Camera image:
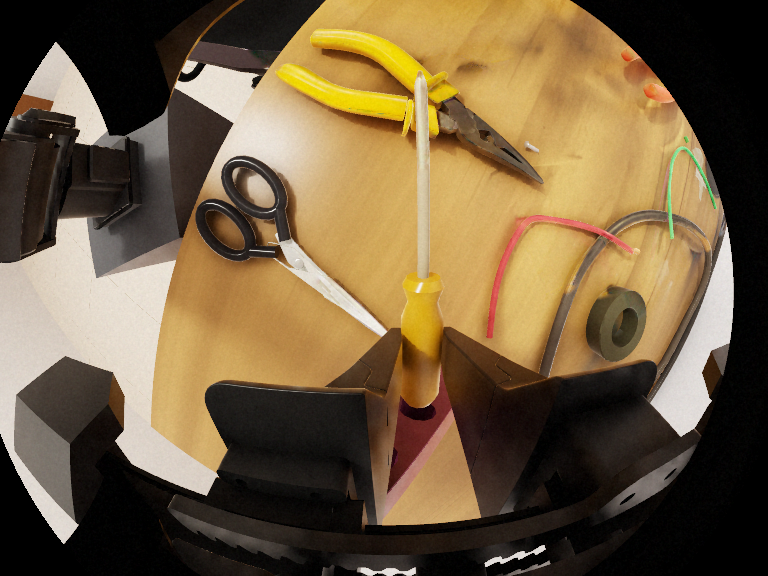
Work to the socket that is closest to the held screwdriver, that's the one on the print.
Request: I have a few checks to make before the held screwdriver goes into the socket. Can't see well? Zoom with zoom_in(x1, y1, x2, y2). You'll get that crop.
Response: zoom_in(300, 280, 550, 530)
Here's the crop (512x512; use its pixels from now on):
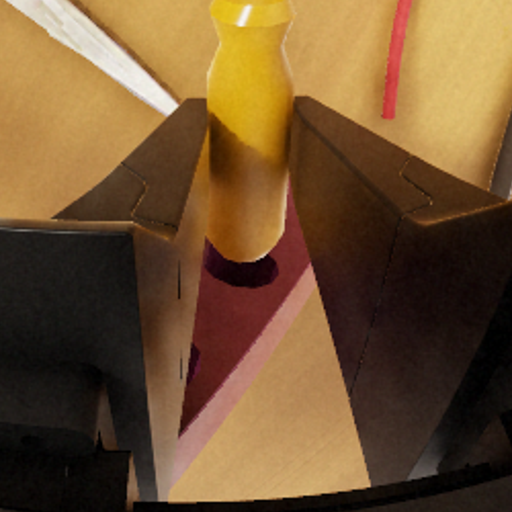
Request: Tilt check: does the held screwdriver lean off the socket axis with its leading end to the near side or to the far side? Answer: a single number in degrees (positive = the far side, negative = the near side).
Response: +13
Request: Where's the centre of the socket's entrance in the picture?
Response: x=240, y=263
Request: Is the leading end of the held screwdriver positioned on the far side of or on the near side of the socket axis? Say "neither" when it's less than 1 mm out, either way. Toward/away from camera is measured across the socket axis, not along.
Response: Near side
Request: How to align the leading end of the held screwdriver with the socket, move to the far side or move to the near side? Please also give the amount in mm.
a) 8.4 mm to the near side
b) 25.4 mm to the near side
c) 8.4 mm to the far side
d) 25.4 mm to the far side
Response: c
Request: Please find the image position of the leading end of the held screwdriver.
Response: x=242, y=246
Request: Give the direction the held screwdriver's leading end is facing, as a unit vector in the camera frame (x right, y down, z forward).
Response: [0.03, 0.93, 0.37]
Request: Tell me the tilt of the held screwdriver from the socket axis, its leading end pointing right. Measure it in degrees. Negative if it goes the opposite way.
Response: +9
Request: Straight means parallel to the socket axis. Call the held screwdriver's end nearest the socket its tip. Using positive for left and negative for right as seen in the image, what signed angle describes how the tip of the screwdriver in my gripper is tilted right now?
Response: -9°
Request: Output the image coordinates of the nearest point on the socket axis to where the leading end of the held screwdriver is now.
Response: x=250, y=228
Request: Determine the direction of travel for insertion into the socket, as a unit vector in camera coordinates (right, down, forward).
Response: [-0.17, 0.96, 0.20]
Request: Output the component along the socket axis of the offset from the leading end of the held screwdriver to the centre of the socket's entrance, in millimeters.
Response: 10.3 mm
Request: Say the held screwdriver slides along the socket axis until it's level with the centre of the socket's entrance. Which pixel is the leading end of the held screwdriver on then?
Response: x=232, y=282
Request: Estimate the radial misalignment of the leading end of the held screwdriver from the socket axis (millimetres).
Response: 8.4 mm
